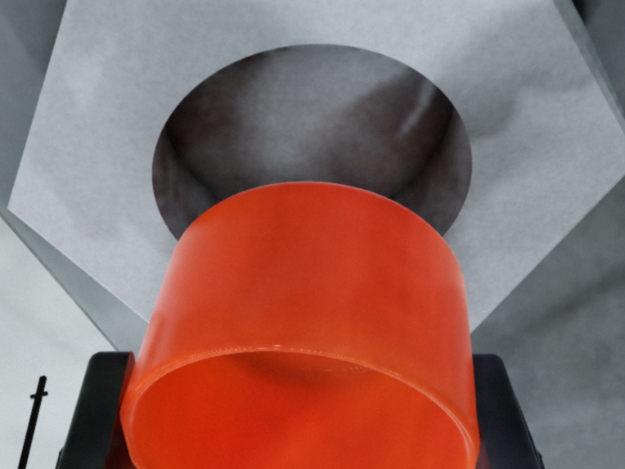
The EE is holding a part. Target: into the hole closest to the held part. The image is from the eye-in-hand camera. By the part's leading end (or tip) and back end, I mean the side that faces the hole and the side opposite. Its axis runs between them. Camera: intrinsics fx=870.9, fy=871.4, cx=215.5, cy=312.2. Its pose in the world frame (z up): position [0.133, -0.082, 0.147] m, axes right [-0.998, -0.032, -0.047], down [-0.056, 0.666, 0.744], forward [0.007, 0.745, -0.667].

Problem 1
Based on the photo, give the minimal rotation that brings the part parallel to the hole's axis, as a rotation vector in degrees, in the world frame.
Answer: [1, -6, 0]
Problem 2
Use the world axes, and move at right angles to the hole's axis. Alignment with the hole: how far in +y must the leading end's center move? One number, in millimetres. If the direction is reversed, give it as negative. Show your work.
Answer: Move right ≈ -0.2 mm, along [-0.99, -0.14, 0.00]
Move away from the camera ≈ -13.9 mm, along [-0.14, 0.99, 0.00]
y: -0.2 × -0.14 + -13.9 × 0.99 = -13.7 mm
Answer: -13.7
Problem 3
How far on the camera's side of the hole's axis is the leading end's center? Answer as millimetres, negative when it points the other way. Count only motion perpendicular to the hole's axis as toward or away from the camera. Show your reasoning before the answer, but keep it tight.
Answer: Leading end at (314, 285), hole at (309, 185)
Gap along the axis ≈ 10.3 mm
Pushed straight in, it lands at (312, 244)
Its miss has a component of 59.1 px away from the camera
Scale that way ≈ 4.25 px/mm
Offset = 59.1 / 4.25 = 13.9 mm
Answer: -13.9
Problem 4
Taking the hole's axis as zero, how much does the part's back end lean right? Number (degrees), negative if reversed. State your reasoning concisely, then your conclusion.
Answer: Leading end at (314, 285)
30 mm back along its center line: (297, 429)
If it were straight, that would be at (319, 428)
The difference has a component of 22.6 px left
At about 6.61 px/mm, that's 22.6 / 6.61 = 3.4 mm
Its back end leans asin(3.4 / 30) = 7° that way, so its leading end points right
Answer: -7
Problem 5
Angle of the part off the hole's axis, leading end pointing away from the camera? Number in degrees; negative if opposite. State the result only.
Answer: -1
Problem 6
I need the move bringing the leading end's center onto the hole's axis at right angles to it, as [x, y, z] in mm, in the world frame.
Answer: [2.1, -13.8, 0.0]
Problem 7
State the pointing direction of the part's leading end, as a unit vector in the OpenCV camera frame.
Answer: [0.16, -0.75, 0.64]
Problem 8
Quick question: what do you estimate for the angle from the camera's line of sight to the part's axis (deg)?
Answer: 47
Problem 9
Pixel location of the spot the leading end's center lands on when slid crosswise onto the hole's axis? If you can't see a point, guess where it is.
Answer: (311, 226)
